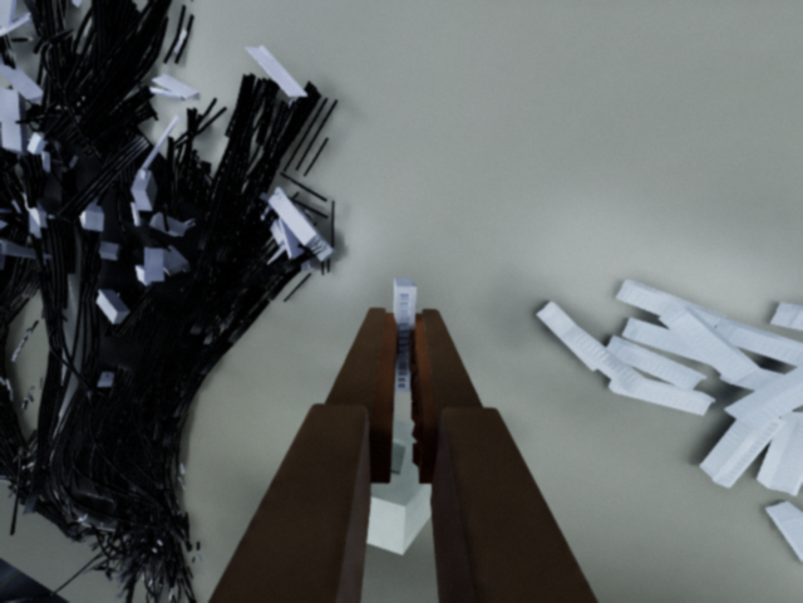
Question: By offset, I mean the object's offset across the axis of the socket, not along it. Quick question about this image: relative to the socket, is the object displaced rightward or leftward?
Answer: It's displaced rightward.
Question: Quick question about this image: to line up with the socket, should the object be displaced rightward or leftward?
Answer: It should be displaced leftward.
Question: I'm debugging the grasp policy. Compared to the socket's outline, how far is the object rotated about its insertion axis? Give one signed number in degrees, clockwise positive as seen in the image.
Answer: -18°
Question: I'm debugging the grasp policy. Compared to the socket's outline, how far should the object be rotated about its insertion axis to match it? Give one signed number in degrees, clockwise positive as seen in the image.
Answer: 18°
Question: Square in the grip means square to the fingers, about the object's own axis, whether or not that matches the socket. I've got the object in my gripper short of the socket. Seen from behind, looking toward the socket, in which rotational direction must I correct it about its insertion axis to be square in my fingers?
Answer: Clockwise
